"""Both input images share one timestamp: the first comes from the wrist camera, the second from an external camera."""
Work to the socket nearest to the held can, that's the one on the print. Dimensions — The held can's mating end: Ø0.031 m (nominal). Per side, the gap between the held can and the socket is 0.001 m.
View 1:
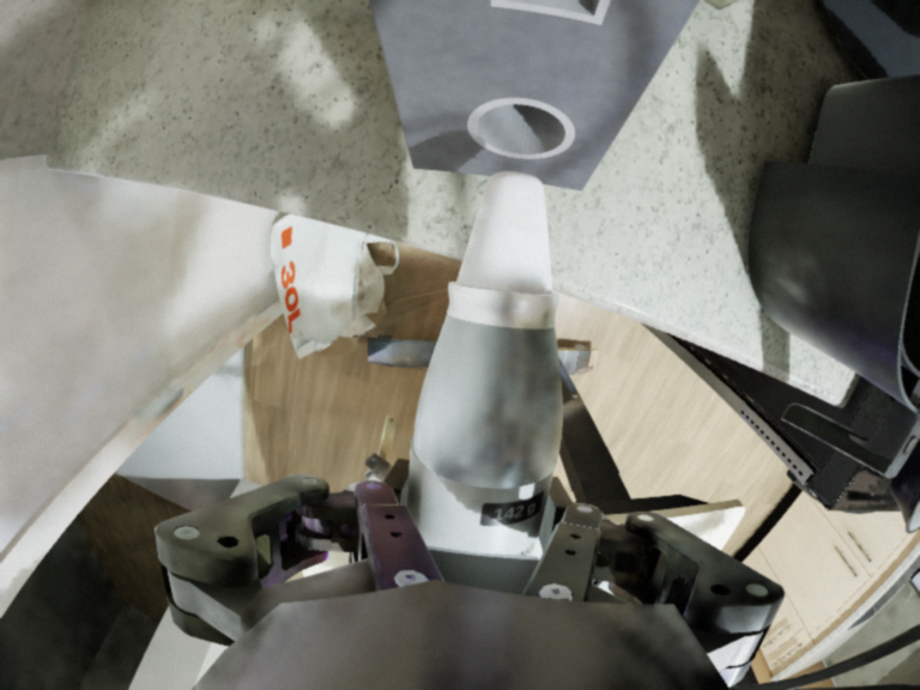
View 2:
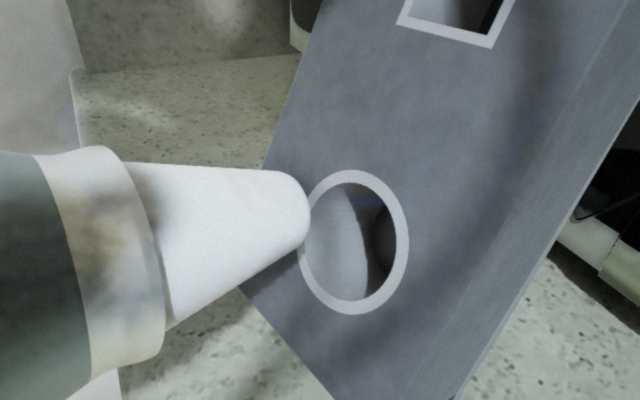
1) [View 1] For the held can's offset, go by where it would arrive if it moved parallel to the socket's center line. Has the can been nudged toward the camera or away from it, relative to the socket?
Toward it

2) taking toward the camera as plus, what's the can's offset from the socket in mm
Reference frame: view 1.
+8.9 mm

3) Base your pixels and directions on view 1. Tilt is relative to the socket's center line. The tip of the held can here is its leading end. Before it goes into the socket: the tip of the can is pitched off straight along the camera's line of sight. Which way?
Toward the lens
